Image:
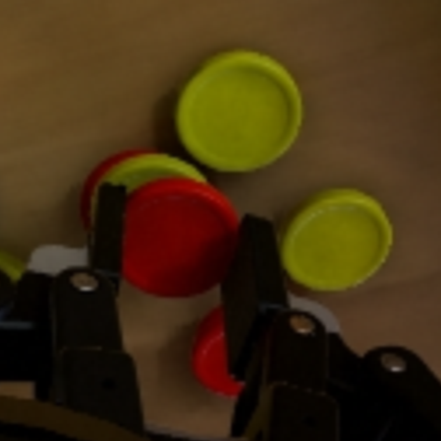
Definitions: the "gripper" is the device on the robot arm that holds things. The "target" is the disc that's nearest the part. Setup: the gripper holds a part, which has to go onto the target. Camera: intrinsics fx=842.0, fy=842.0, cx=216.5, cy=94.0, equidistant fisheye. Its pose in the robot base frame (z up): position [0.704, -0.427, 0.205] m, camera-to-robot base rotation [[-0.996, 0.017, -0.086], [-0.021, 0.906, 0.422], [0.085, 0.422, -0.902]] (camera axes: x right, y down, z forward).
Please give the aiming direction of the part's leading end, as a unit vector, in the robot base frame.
[-0.03, 0.06, -1.00]
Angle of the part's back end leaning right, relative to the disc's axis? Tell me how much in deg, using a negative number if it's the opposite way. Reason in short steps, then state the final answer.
Leading end at (174, 233)
10 mm back along its center line: (175, 255)
If it were straight, that would be at (176, 257)
The difference has a component of 1.2 px left
At about 4.32 px/mm, that's 1.2 / 4.32 = 0.3 mm
Its back end leans asin(0.3 / 10) = 2° that way, so its leading end points right
Answer: -2
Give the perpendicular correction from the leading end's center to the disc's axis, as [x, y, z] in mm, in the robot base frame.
[5.1, 2.0, 0.0]
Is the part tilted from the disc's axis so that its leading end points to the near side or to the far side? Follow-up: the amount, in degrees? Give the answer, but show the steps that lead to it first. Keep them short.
If it were straight, the part would be seen about 35° from end-on
It's seen about 31° from end-on
Its back end leans 35 - 31 = 4° to the near side, so its leading end points to the far side
Answer: 4 degrees to the far side
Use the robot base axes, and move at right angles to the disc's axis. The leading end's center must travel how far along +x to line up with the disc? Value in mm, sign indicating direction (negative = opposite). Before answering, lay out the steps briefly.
Move right ≈ -5.1 mm, along [-1.00, -0.03, 0.00]
Move to the far side ≈ 1.8 mm, along [-0.03, 1.00, 0.00]
x: -5.1 × -1.0 + 1.8 × -0.03 = 5.0 mm
Answer: +5.0
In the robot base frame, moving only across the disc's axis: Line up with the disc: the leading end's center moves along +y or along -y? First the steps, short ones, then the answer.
Move right ≈ -5.1 mm, along [-1.00, -0.03, 0.00]
Move to the far side ≈ 1.8 mm, along [-0.03, 1.00, 0.00]
y: -5.1 × -0.03 + 1.8 × 1.0 = 2.0 mm
Answer: +y
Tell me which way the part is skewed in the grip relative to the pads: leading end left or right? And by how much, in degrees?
Can't tell exactly from this view: somewhere between 19 degrees left and 17 degrees right. I'd look again from closer, or from another side.
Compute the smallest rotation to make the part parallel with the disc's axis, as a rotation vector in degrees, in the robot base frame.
[-3, -2, 0]
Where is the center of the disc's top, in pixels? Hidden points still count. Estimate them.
(153, 218)
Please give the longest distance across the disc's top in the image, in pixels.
125
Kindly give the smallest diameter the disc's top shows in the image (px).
104
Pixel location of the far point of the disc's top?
(156, 268)
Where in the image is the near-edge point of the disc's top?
(149, 163)
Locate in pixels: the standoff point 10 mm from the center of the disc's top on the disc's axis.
(153, 240)
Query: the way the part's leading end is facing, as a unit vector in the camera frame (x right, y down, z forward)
[-0.06, -0.37, 0.93]
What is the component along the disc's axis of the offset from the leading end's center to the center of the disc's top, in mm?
10.0
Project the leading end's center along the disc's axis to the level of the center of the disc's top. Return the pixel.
(172, 211)
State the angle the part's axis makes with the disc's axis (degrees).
4
